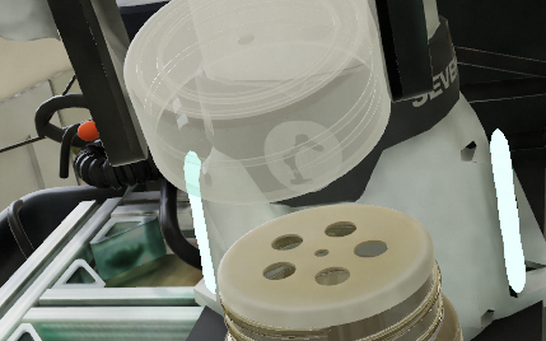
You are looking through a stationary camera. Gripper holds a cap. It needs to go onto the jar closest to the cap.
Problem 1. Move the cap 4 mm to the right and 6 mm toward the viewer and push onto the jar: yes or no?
No. Swing the cap's top 20° away from the viewer, pivoting on its lower end. Then make that move, and guide it straight on.
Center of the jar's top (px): (321, 251)
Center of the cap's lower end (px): (266, 116)
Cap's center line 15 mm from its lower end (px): (249, 50)
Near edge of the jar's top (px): (335, 309)
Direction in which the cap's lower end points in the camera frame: [0.27, 0.73, 0.63]
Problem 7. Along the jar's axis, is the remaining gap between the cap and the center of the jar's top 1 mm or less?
No
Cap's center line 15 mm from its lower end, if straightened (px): (249, 37)
